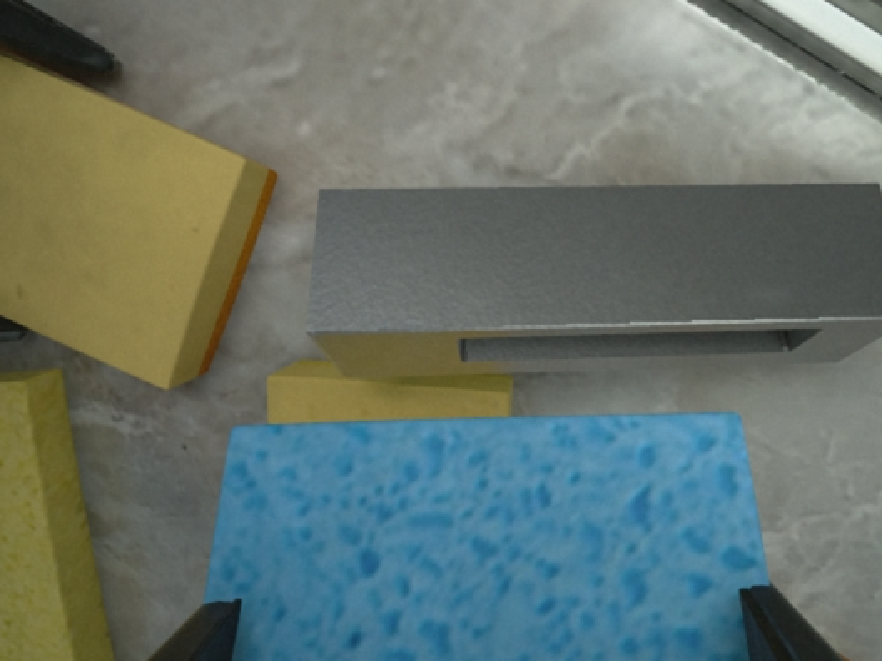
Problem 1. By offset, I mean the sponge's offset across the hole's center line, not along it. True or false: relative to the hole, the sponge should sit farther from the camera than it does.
True
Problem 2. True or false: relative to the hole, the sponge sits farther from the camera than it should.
False
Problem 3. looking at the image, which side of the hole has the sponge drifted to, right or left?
left
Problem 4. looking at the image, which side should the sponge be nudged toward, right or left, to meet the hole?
right
